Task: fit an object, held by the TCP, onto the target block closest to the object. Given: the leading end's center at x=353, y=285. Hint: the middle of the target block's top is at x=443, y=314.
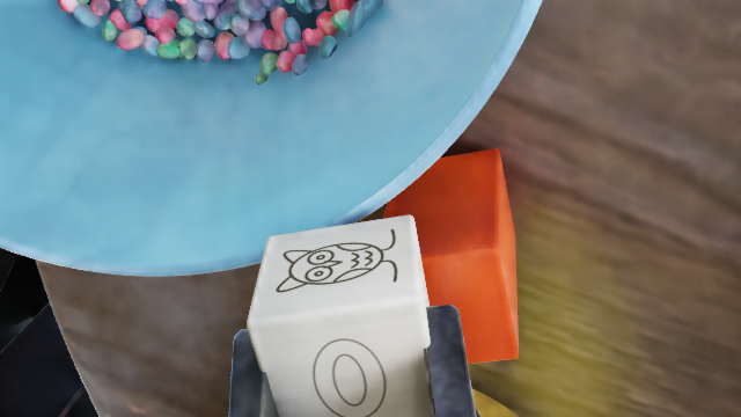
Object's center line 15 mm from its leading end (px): x=351, y=329
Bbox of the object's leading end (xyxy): [266, 211, 434, 352]
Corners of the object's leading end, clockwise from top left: x=266, y=235, x=413, y=211, x=434, y=333, x=299, y=352
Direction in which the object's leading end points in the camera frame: [0.00, -0.46, 0.89]
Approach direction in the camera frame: [0.16, -0.43, 0.89]
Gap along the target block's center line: 8.4 mm
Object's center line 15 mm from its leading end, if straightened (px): x=339, y=326
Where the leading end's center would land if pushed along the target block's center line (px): x=360, y=265
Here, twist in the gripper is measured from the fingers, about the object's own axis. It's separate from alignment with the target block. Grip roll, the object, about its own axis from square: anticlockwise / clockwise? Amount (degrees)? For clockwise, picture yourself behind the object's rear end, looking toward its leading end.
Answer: 1.7 degrees anticlockwise
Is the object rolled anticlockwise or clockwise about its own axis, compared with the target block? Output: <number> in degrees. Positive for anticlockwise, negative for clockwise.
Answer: -3.6
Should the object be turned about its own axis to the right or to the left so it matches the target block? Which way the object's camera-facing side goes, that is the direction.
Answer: Left
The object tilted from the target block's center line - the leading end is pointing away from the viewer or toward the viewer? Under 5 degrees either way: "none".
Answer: none
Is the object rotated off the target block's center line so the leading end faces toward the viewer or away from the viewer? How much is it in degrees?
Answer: 0.3 degrees toward
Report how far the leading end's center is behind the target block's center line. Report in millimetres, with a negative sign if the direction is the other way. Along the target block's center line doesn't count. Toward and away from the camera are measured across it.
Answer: -7.2
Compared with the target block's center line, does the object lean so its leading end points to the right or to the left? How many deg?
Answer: 9.2 degrees left
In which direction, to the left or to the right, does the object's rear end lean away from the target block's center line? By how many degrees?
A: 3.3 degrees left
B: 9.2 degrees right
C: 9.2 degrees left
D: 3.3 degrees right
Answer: B
